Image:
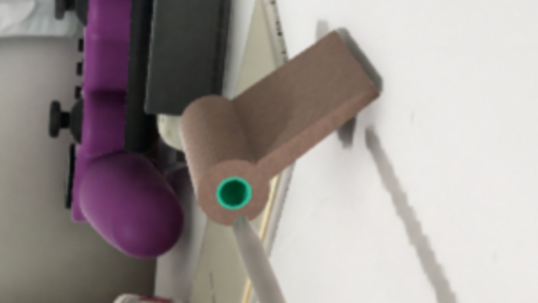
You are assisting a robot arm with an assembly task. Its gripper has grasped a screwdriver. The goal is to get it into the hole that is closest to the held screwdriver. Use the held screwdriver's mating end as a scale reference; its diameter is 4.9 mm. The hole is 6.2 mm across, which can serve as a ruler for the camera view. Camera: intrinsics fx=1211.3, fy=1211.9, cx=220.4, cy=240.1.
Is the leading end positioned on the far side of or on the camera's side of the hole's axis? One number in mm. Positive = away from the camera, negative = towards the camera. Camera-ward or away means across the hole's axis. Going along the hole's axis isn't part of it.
-1

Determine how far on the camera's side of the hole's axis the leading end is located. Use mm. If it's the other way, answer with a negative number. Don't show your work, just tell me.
1

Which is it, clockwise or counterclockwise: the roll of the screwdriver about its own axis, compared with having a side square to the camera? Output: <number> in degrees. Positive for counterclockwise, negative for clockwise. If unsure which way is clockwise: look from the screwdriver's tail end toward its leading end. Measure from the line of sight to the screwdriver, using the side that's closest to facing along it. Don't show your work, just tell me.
17

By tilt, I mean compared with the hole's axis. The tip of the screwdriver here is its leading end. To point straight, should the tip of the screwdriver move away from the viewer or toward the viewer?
away
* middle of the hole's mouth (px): (233, 193)
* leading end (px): (239, 216)
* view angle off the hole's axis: 26°
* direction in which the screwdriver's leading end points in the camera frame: [-0.18, -0.51, 0.84]
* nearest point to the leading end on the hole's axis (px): (242, 218)
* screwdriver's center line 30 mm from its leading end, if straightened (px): (262, 288)
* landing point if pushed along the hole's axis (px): (230, 191)
